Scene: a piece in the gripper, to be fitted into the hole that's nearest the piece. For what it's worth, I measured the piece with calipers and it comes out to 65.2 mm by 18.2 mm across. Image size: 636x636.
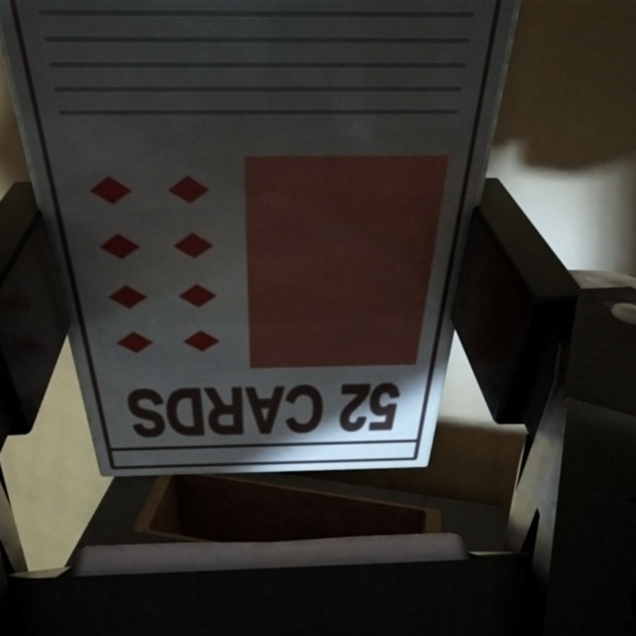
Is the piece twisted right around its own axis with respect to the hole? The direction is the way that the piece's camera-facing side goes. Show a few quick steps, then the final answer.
Across its leading end, its midline runs from (107, 444) to (419, 435)
Matched to the hole, that would run from (119, 417) to (422, 464)
So it's rolled about 14° right
=> Yes

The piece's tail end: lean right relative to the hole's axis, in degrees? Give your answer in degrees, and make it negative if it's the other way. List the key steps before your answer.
Leading end at (265, 440)
50 mm back along its center line: (262, 223)
If it were straight, that would be at (259, 222)
The difference has a component of 3.6 px right
At about 6.08 px/mm, that's 3.6 / 6.08 = 0.6 mm
Its tail end leans asin(0.6 / 50) = 1° that way, so its leading end points left
=> 1

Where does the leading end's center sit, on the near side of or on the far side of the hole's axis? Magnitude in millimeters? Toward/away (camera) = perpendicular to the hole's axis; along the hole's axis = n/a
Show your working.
Leading end at (265, 440), hole at (288, 519)
Gap along the axis ≈ 32.1 mm
Pushed straight in, it lands at (268, 536)
Its miss has a component of 16.1 px to the near side
Scale that way ≈ 3.46 px/mm
Offset = 16.1 / 3.46 = 4.7 mm
=> 4.7 mm to the near side
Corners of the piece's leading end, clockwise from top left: (115, 414), (410, 406), (428, 468), (99, 478)
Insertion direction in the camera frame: [0.00, 0.83, 0.56]
